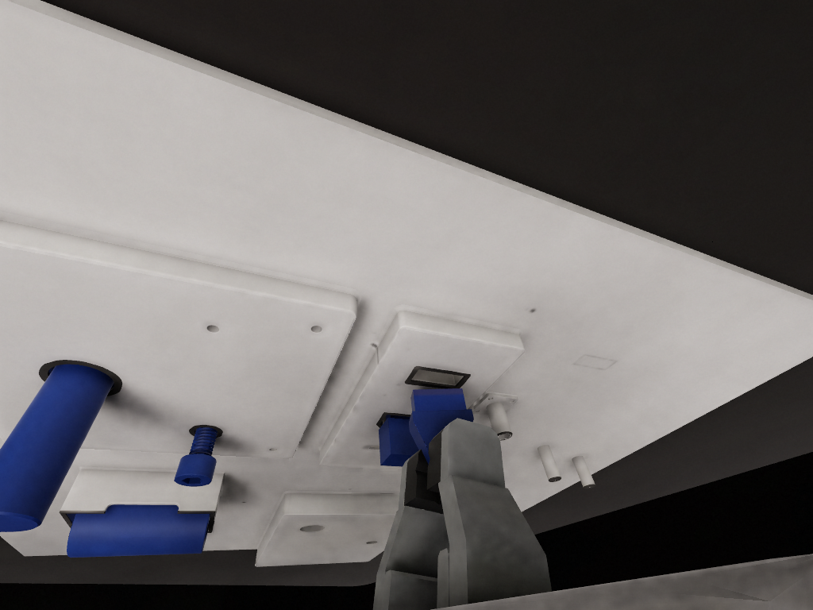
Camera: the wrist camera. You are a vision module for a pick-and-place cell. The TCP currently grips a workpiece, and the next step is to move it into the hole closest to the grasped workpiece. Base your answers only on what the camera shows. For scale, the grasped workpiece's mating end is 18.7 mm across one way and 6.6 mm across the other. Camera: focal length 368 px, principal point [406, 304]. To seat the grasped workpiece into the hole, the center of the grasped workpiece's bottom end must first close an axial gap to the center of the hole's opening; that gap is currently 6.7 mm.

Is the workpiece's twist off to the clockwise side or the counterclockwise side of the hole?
counterclockwise
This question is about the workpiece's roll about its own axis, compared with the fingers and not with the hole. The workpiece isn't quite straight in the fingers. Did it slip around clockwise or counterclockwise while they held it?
It slipped around counterclockwise, 16 degrees.
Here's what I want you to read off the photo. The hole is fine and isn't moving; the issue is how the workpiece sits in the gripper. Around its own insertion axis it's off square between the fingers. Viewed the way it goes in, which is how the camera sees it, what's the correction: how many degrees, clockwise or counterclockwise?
16 degrees clockwise
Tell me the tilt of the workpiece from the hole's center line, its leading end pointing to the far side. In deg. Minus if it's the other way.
-3
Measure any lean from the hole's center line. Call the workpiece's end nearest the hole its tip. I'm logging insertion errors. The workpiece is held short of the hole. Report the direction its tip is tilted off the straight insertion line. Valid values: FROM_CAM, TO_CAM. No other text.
TO_CAM
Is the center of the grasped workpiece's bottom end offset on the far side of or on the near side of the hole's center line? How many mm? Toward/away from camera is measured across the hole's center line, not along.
1.2 mm to the near side
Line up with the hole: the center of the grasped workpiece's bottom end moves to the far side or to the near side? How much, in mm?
1.2 mm to the far side
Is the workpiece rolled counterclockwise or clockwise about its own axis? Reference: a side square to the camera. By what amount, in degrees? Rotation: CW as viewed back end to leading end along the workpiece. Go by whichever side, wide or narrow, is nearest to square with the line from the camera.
15° clockwise
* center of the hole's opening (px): [438, 378]
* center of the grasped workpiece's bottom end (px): [436, 393]
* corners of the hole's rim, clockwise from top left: [418, 369], [466, 376], [455, 387], [409, 381]
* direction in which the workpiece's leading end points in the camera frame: [-0.09, -0.76, 0.64]
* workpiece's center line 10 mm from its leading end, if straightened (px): [440, 418]
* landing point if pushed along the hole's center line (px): [433, 378]
